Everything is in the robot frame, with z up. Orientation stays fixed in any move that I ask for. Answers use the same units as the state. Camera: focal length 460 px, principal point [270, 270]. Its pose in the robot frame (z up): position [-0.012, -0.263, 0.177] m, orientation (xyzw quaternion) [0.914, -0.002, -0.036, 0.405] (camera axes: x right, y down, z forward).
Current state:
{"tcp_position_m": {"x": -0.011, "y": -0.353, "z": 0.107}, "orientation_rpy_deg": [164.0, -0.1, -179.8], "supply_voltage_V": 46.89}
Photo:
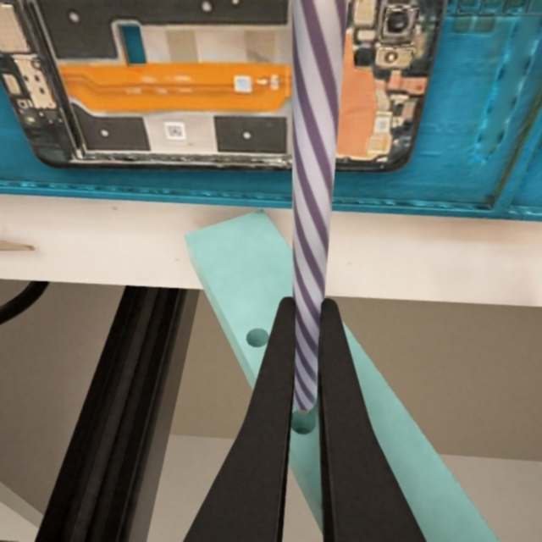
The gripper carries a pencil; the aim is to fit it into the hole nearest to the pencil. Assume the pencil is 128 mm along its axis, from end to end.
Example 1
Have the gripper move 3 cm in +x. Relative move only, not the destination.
{"x": 0.030, "y": 0.000, "z": 0.000}
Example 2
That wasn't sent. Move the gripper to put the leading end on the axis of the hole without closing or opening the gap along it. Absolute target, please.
{"x": -0.011, "y": -0.353, "z": 0.109}
